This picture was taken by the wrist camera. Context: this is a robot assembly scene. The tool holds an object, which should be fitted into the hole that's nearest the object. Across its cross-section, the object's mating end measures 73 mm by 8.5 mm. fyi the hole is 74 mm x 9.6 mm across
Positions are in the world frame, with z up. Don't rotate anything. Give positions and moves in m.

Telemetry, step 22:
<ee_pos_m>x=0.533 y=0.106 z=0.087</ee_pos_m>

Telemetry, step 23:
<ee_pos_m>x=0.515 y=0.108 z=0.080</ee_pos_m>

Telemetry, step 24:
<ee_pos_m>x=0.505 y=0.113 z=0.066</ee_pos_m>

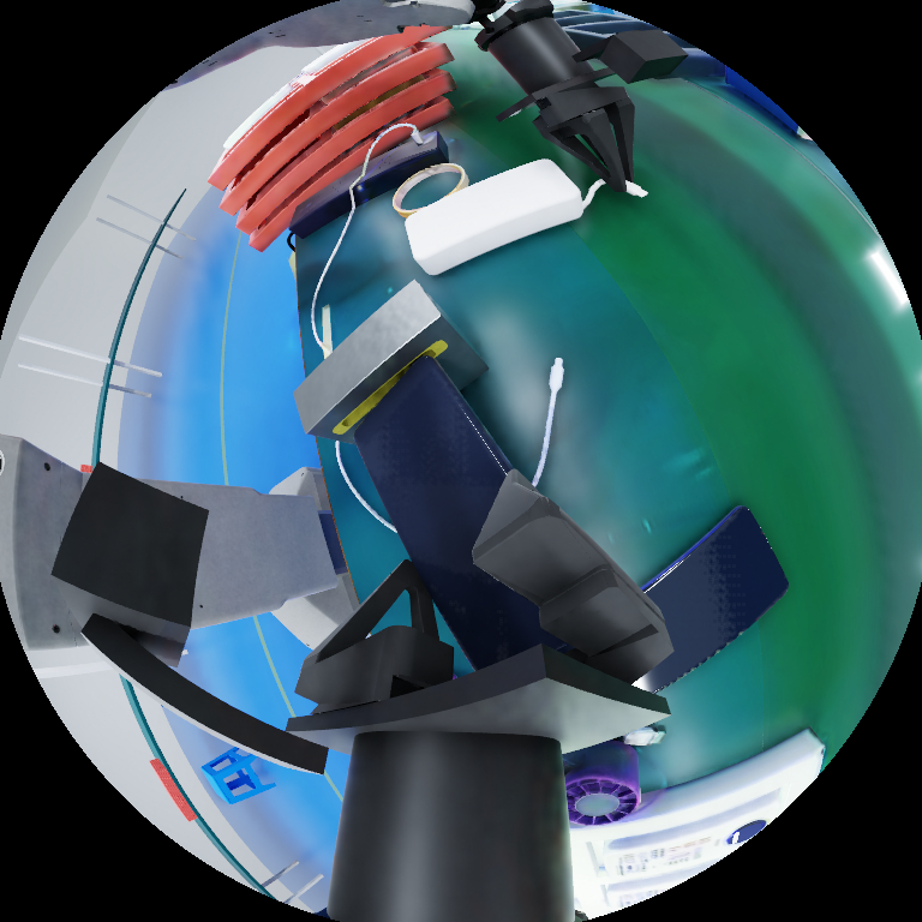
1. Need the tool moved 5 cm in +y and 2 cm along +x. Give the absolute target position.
x=0.525 y=0.163 z=0.066

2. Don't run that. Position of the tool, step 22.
x=0.533 y=0.106 z=0.087

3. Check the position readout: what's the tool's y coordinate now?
0.113
